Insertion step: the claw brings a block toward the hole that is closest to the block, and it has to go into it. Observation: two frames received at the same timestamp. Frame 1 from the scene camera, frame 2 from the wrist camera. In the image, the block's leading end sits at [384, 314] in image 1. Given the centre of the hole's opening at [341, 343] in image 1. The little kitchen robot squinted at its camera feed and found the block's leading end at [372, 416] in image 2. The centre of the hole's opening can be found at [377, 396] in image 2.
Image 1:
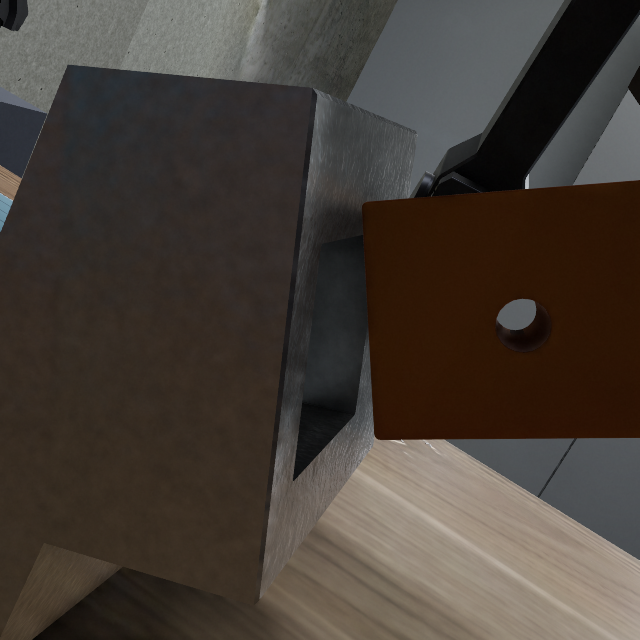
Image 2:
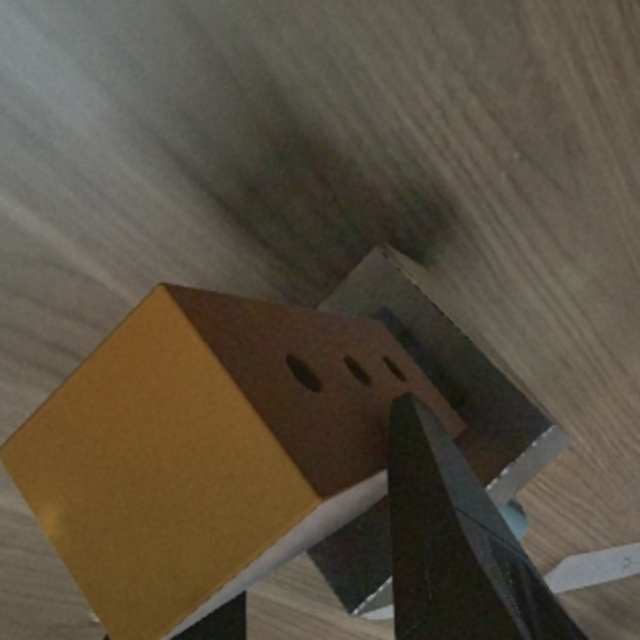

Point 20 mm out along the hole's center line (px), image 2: [349, 384]
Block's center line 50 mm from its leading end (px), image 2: [299, 435]
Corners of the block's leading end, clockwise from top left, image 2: [284, 407], [380, 320], [468, 427], [363, 513]
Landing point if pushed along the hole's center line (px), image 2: [380, 419]
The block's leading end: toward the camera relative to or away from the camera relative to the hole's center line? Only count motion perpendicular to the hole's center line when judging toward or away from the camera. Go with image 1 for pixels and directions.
Away
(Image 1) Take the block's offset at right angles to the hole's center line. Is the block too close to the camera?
No.
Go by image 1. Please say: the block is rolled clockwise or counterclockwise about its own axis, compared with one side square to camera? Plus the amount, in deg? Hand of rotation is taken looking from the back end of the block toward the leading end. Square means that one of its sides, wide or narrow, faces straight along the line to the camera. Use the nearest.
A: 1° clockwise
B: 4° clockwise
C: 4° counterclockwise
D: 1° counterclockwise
C
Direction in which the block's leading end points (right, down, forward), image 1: [-0.97, 0.04, 0.22]
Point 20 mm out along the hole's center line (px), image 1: [446, 363]
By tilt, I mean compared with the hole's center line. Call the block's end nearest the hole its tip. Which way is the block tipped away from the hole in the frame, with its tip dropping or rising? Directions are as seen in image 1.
dropping
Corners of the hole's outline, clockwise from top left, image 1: [321, 243], [380, 231], [355, 414], [292, 482]
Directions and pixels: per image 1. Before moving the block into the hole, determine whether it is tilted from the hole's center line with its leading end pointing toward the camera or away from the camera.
Toward
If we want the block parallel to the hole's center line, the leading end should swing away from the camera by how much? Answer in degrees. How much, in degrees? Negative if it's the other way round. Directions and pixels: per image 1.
3
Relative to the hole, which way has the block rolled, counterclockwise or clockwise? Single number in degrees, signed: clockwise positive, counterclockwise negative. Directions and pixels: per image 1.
5
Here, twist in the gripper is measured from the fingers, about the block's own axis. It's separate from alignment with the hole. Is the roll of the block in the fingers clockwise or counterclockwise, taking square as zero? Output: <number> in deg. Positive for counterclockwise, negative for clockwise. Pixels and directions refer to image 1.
15
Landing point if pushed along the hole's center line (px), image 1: [350, 308]
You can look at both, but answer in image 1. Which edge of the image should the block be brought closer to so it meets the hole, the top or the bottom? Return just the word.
bottom
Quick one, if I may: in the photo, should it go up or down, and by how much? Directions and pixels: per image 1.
Down, 6.9 mm
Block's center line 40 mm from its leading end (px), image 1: [607, 303]
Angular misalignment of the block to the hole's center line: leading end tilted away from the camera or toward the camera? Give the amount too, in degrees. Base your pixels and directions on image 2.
Away, 8°
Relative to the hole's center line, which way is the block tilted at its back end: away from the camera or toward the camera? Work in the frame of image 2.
Toward
